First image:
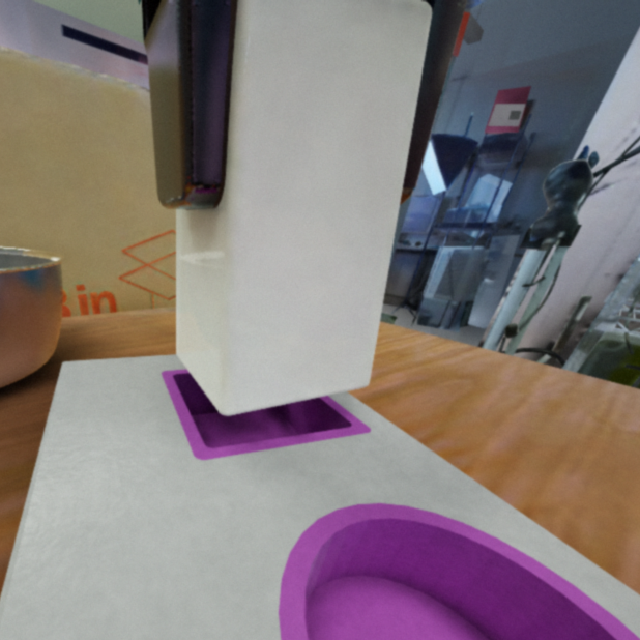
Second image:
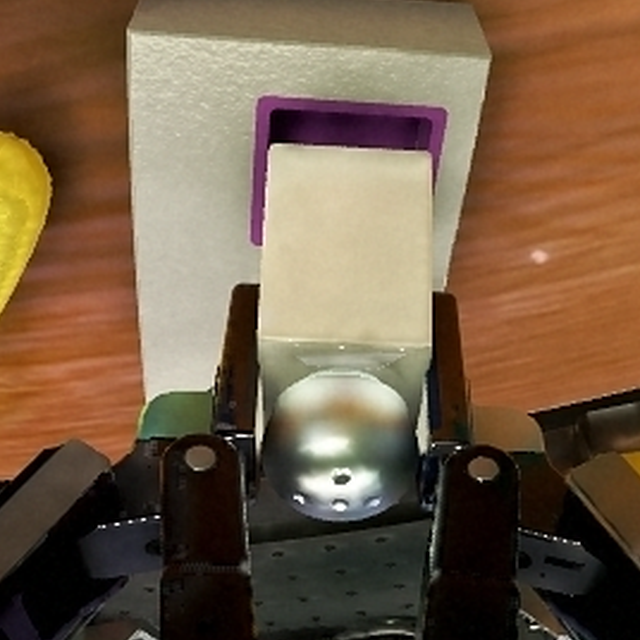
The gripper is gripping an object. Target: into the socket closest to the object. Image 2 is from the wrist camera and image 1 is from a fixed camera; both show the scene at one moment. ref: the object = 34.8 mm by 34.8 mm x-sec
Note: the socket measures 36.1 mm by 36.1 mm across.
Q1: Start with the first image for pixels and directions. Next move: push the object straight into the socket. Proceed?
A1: No. Swing the object's tail end 4° to the right, pivoting on its leading end. Roll it 3° clockwise, as seen from its tail end. Shift the object 1.3 mm to the left and 1.8 mm away from the viewer. Then push it straight in.
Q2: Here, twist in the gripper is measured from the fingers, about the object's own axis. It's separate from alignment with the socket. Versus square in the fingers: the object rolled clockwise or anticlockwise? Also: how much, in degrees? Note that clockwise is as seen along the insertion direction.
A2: 0°
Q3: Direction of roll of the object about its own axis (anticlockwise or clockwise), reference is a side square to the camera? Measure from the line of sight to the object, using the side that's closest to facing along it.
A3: Anticlockwise
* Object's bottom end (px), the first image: (261, 369)
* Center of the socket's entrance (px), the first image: (252, 397)
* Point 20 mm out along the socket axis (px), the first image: (262, 322)
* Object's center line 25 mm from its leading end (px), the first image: (269, 258)
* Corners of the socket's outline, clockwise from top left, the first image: (171, 374), (279, 365), (355, 426), (206, 449)
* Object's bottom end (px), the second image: (346, 211)
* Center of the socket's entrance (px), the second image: (344, 180)
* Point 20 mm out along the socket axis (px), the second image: (348, 235)
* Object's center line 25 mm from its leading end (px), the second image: (344, 284)
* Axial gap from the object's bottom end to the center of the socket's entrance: 8.9 mm
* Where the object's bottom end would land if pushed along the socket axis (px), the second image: (345, 188)
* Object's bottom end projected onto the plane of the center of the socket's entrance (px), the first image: (256, 401)
